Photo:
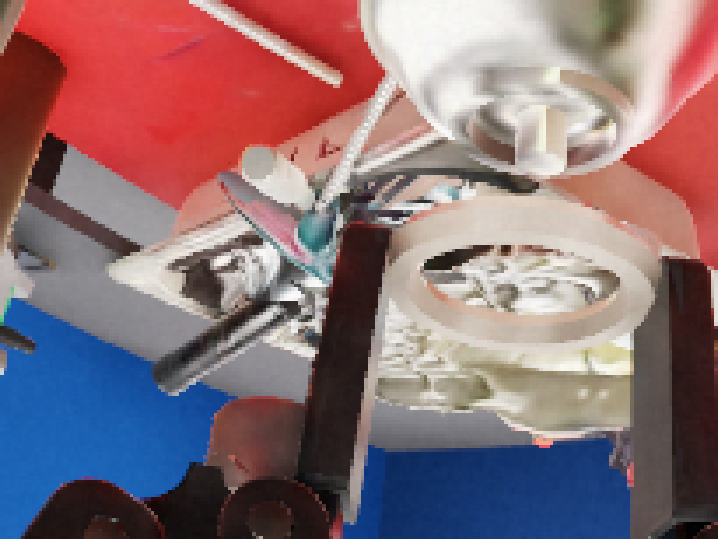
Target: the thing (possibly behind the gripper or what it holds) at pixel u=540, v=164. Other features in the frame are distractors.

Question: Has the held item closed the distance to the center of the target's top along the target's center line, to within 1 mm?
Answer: no
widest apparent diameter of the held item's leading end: 275 px
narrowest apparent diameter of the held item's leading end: 131 px
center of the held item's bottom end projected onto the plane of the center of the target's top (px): [528, 155]

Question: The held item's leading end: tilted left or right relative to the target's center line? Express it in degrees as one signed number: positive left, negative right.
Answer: -0.7

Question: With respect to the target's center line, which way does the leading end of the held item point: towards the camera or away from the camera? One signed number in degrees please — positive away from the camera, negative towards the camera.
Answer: +6.6

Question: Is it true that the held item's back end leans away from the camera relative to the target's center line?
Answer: no

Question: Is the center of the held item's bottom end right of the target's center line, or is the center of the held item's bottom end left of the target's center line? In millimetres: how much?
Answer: 1.9 mm left

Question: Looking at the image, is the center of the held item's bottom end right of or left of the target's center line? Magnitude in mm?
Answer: 1.9 mm left
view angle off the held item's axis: 61.0°
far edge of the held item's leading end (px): [518, 324]
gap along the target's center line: 18.8 mm

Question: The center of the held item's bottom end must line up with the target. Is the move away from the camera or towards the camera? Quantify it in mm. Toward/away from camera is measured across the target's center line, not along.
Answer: 2.5 mm away

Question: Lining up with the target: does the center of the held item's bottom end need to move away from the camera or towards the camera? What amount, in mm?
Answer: 2.5 mm away
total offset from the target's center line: 3.2 mm
